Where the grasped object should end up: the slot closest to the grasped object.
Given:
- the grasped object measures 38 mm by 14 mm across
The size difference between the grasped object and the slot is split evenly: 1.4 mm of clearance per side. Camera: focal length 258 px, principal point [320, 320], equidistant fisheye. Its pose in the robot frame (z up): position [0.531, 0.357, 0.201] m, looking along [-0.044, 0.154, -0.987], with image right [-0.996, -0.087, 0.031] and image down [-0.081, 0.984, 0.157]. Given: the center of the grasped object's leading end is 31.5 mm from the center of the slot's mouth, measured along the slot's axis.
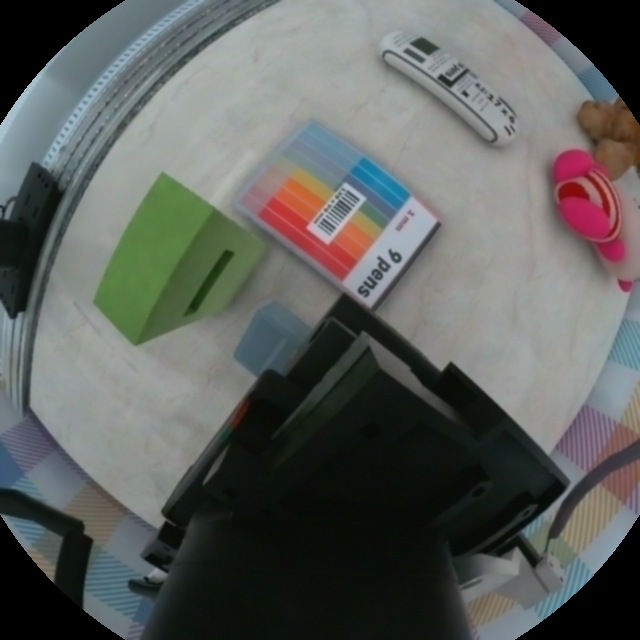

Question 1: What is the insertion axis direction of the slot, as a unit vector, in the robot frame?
[0.84, -0.54, 0.00]
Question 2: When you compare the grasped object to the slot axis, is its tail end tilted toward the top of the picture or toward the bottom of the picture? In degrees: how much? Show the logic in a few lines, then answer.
Leading end at [250, 327]
20 mm back along its center line: [281, 352]
If it were straight, that would be at [282, 351]
The difference has a component of 1.4 px toward the bottom of the picture
At about 1.99 px/mm, that's 1.4 / 1.99 = 0.7 mm
Its tail end leans asin(0.7 / 20) = 2° that way, so its leading end points toward the top of the picture
Final answer: 2° down
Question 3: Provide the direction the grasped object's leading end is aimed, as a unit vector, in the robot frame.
[0.83, -0.54, -0.11]
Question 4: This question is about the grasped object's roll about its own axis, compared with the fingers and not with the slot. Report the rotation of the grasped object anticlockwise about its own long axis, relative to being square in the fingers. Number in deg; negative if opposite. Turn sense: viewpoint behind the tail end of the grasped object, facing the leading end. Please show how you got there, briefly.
Across its leading end, its midline runs from [237, 349] to [265, 301]
Square in the fingers, that would run from [232, 353] to [270, 299]
So it's rolled about 18° anticlockwise
Final answer: 18
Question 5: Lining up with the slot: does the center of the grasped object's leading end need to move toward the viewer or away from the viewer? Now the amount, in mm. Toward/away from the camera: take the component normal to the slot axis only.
0.4 mm away
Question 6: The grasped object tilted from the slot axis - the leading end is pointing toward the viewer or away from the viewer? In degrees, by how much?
6° away
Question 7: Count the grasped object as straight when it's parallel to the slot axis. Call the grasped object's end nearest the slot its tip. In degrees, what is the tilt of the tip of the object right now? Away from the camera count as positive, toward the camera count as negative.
+6°
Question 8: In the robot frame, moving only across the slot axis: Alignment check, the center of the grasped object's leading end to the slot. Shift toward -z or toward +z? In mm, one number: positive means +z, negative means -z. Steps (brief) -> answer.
Move toward the bottom of the picture ≈ -4.7 mm, along [0.52, 0.81, 0.27]
Move away from the viewer ≈ 0.4 mm, along [0.15, 0.23, -0.96]
z: -4.7 × 0.27 + 0.4 × -0.96 = -1.7 mm
Final answer: -1.7
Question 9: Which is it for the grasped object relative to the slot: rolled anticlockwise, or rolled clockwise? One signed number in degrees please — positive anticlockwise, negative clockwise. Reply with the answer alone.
23
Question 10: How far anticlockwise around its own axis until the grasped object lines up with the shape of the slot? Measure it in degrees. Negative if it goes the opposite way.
-23
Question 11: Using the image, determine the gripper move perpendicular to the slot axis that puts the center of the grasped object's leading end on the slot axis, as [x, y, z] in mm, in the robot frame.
[-2.4, -3.7, -1.7]
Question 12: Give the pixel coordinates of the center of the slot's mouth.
[208, 283]
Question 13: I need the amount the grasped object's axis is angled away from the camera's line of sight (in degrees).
80
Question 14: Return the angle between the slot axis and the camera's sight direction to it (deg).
72
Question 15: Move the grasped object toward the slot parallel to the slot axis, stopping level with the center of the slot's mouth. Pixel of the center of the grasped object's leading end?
[202, 290]
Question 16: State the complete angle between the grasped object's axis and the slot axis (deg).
6
